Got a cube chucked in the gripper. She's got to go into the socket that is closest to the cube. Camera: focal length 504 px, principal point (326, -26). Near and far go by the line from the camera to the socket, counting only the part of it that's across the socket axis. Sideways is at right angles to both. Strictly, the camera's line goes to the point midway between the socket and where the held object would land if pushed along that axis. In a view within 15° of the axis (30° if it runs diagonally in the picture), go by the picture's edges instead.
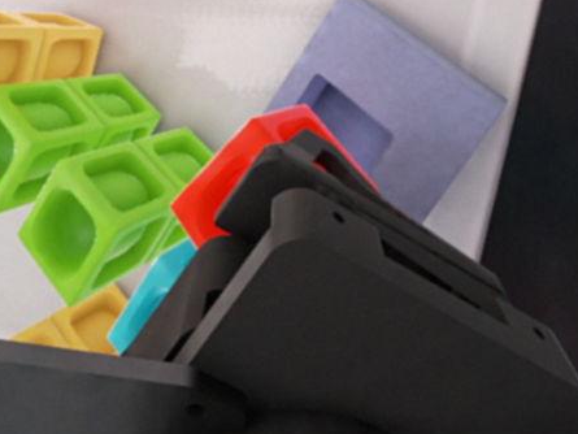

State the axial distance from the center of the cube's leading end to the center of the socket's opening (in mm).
35 mm
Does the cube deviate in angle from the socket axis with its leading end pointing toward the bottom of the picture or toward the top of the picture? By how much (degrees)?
0°
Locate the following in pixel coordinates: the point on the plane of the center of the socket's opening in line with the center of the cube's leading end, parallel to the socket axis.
(337, 162)
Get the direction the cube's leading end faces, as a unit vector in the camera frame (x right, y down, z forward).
[0.35, 0.13, 0.93]
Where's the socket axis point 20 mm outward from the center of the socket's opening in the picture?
(309, 151)
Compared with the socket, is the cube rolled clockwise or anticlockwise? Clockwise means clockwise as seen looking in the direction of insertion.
Clockwise
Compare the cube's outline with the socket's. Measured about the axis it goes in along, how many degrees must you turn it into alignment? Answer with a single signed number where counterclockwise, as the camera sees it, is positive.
+10 degrees
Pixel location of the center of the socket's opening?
(327, 142)
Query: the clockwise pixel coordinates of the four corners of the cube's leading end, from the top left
(305, 101), (381, 192), (303, 268), (235, 175)
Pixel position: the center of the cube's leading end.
(304, 183)
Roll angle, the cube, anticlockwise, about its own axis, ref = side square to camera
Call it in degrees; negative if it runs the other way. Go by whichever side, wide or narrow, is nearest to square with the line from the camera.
11
